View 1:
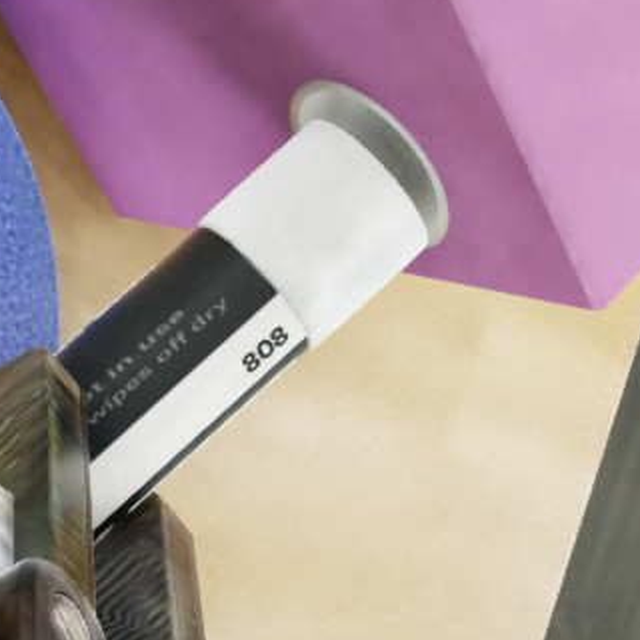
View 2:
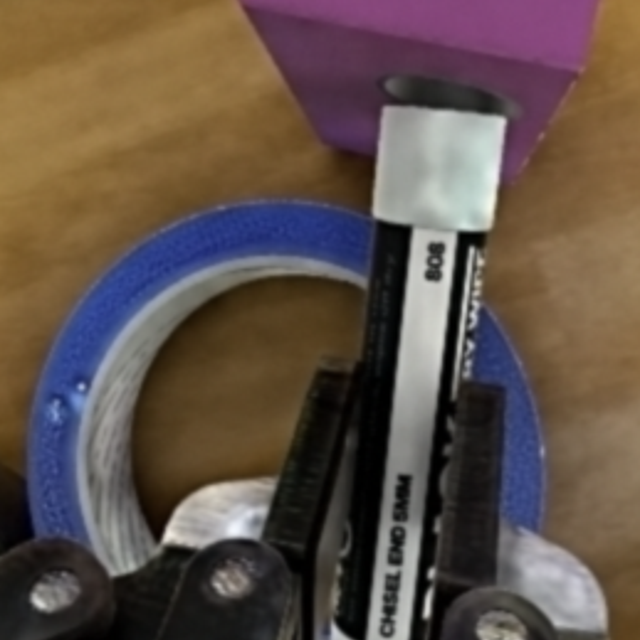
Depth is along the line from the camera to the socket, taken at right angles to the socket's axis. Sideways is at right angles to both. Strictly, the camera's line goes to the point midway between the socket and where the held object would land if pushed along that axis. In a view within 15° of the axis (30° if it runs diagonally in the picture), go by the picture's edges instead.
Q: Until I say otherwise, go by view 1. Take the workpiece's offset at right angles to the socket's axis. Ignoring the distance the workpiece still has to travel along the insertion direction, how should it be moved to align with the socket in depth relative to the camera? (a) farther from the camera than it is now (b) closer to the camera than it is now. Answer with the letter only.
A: a

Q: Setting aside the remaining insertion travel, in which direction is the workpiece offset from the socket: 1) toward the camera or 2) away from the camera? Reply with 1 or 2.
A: 1

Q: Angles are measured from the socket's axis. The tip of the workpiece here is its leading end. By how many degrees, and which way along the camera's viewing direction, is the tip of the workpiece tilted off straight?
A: 14° toward the camera

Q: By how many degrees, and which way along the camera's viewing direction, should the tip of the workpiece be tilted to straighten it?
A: 14° away from the camera

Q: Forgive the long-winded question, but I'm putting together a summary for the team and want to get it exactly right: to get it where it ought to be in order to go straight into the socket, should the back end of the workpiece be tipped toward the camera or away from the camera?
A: Toward

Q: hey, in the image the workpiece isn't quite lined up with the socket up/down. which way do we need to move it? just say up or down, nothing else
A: up

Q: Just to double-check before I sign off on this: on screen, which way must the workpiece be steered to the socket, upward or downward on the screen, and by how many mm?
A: Upward, 1.5 mm

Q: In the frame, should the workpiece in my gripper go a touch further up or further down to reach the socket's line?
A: up
